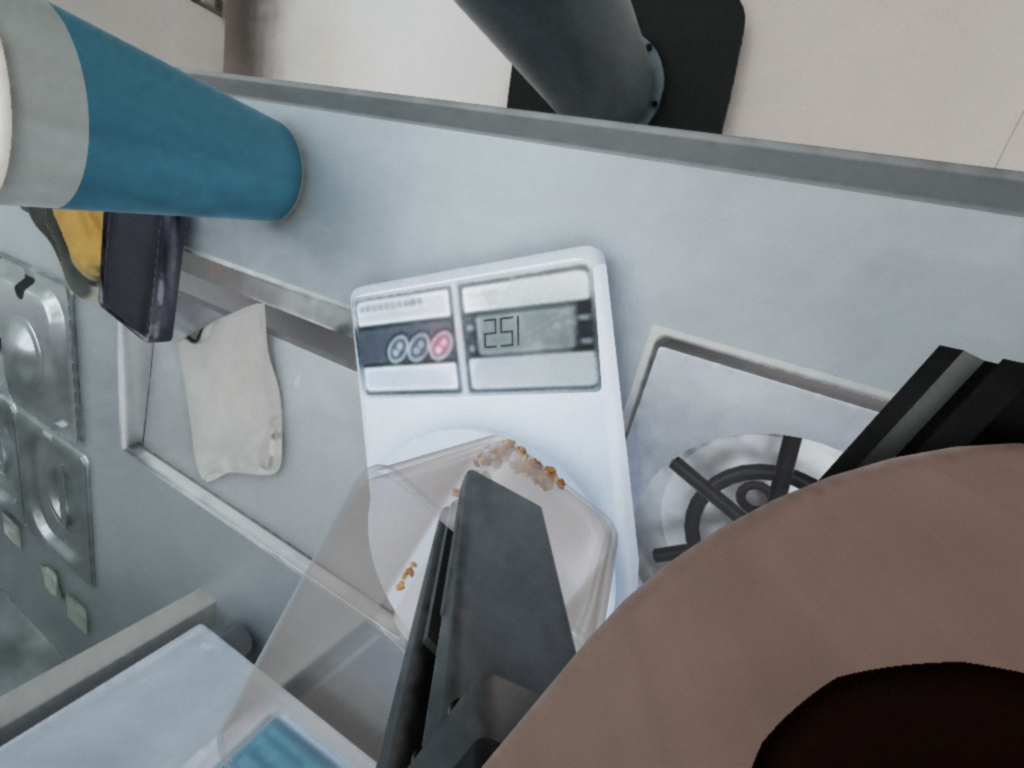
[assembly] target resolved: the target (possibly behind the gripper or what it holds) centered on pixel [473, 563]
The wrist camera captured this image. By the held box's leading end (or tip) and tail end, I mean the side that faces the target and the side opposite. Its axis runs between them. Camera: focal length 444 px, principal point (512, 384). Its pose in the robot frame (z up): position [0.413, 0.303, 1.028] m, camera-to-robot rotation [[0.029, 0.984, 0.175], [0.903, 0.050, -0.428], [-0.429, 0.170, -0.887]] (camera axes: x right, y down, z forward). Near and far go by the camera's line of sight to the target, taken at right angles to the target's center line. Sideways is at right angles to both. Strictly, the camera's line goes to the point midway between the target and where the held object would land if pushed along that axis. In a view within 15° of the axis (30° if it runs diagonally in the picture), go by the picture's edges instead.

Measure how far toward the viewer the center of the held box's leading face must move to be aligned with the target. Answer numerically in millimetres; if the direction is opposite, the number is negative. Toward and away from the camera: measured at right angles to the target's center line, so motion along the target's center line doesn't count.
-13
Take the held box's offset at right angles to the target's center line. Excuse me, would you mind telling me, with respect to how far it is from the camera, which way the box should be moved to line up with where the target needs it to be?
Farther from the camera
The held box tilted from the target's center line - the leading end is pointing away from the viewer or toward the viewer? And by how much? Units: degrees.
Away, 6°
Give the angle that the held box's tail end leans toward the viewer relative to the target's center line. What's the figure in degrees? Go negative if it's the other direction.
6
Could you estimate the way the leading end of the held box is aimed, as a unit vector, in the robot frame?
[0.08, -0.07, -0.99]
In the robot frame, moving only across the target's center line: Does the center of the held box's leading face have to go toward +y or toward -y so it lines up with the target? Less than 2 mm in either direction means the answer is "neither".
-y
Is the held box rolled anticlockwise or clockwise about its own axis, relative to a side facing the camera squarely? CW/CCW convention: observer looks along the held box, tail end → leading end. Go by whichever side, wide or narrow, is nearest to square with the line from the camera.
Anticlockwise
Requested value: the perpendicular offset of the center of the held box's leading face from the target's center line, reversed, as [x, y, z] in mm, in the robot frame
[4.5, -14.8, 0.0]
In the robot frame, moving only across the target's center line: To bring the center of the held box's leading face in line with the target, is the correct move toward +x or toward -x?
+x
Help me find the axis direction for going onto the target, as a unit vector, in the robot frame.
[0.00, 0.00, -1.00]
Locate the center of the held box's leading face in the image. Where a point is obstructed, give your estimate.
(483, 579)
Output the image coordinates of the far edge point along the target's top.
(410, 634)
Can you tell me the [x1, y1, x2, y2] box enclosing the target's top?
[367, 430, 611, 691]
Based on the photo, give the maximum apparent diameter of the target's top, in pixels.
288 px
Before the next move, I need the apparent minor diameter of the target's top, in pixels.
213 px
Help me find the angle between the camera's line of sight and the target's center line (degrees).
44°
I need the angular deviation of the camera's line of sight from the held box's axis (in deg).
38°
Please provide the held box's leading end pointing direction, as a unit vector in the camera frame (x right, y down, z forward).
[0.37, -0.09, 0.93]
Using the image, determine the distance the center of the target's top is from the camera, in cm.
24.4 cm
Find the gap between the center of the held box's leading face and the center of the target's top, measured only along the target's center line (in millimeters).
15 mm
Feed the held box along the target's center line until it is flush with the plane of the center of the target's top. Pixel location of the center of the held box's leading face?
(498, 562)
